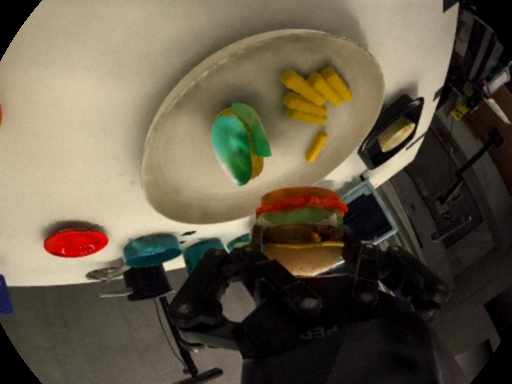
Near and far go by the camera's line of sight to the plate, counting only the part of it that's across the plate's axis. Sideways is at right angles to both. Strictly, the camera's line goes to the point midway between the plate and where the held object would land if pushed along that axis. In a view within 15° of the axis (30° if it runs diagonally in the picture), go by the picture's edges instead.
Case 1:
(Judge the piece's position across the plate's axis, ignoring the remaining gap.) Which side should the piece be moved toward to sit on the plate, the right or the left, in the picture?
right
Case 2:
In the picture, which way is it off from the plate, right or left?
left
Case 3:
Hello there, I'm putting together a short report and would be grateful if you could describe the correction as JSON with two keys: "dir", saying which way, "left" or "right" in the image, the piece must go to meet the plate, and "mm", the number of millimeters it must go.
{"dir": "right", "mm": 2.1}
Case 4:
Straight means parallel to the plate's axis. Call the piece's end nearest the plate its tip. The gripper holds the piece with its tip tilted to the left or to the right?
The tip is tilted to the right.
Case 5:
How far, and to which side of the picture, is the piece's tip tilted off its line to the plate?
26° to the right
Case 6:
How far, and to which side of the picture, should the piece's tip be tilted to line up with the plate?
26° to the left
